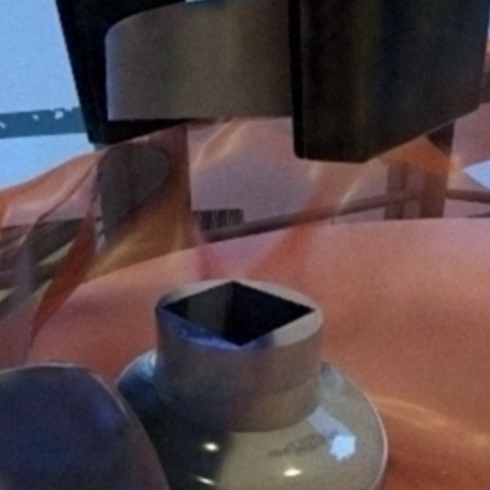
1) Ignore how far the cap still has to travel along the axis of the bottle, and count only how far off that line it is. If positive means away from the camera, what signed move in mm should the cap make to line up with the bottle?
+10.7 mm
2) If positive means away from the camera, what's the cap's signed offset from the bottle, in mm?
-10.7 mm
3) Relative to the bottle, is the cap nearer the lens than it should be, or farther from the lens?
Nearer
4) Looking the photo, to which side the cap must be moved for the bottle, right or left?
Left
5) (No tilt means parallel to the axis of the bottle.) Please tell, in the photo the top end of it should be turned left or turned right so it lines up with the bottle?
left
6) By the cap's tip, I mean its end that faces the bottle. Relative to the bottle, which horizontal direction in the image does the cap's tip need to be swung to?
Right
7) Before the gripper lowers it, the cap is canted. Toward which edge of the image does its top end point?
Right
